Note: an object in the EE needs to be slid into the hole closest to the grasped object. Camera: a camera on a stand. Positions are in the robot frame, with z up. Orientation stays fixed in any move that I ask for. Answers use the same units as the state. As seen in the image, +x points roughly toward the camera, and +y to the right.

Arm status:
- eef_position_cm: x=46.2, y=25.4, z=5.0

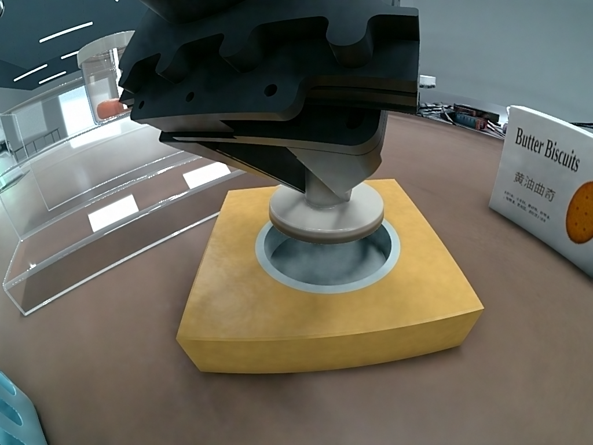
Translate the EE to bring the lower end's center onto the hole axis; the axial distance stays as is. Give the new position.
x=47.7, y=25.3, z=5.0
